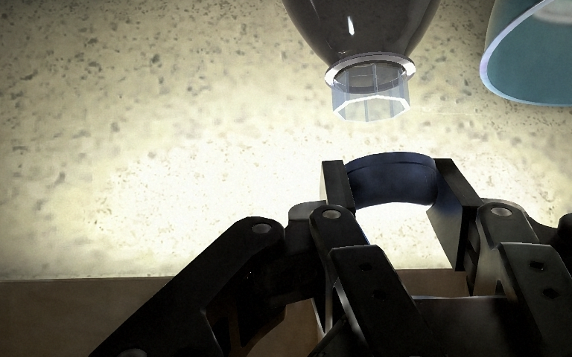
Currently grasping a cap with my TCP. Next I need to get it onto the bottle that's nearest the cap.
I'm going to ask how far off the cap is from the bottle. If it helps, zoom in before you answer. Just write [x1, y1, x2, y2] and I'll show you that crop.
[300, 70, 510, 280]
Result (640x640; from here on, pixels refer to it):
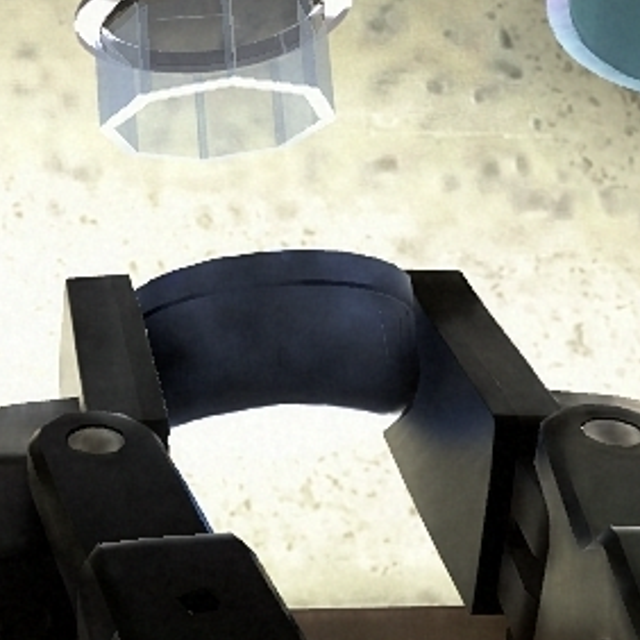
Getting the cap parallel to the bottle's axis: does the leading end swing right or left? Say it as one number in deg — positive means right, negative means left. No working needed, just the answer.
+1.5
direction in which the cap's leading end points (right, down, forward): [-0.03, -0.95, 0.30]
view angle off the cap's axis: 72.0°
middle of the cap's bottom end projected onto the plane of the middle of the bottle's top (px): [249, 121]
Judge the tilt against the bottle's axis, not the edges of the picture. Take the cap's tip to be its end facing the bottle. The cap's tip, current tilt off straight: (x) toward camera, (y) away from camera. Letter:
y
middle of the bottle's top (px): [217, 125]
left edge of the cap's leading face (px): [117, 312]
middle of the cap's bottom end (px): [262, 299]
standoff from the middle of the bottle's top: 21.1 mm
